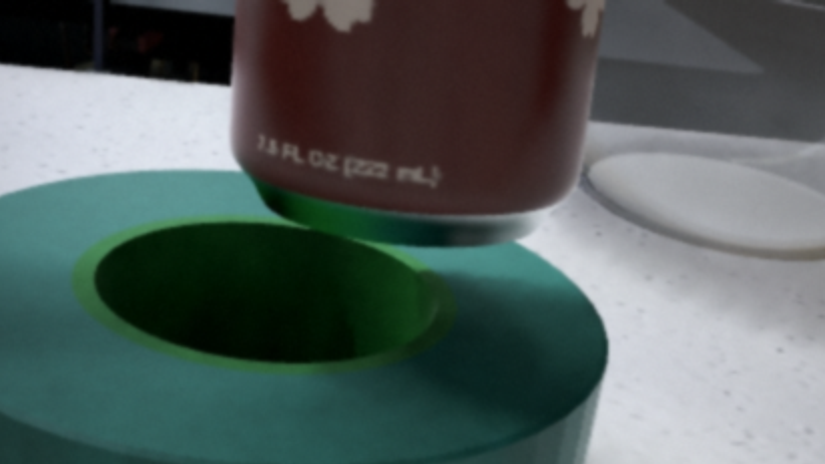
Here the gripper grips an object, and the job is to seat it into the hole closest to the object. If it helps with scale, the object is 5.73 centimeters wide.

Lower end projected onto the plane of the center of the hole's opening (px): [387, 309]
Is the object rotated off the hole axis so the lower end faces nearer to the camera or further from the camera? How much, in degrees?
5° nearer
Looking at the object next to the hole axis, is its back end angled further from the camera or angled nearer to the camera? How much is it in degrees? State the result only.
5° further
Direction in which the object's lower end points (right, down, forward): [-0.12, 0.94, 0.31]
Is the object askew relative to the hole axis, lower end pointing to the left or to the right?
Right
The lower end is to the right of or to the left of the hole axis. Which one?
Right
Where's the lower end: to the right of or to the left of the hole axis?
Right
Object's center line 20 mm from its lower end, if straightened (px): [418, 91]
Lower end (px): [402, 208]
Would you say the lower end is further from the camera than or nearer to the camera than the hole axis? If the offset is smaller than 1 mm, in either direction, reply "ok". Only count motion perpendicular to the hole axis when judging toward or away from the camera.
Nearer
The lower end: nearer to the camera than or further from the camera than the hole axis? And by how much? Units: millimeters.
5 mm nearer
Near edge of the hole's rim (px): [253, 361]
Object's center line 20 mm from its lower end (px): [413, 88]
